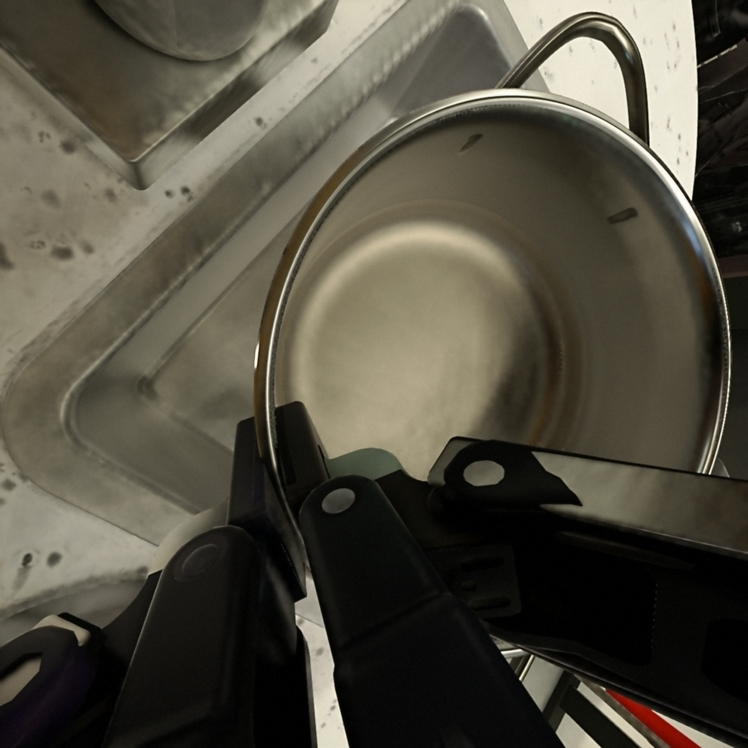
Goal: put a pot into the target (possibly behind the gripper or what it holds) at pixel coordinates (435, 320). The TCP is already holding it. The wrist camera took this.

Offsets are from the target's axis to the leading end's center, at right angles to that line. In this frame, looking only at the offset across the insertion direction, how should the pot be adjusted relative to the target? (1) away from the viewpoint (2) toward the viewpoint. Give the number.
1
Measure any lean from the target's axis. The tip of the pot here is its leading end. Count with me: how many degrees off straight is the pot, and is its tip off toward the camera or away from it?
9 degrees, away from the camera.
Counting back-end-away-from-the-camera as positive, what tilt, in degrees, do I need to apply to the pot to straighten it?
9 degrees
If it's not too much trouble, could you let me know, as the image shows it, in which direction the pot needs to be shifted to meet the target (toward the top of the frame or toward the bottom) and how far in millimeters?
Toward the top of the frame, 21.0 mm
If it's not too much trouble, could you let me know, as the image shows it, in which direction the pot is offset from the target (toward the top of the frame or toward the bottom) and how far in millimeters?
Toward the bottom of the frame, 21.0 mm
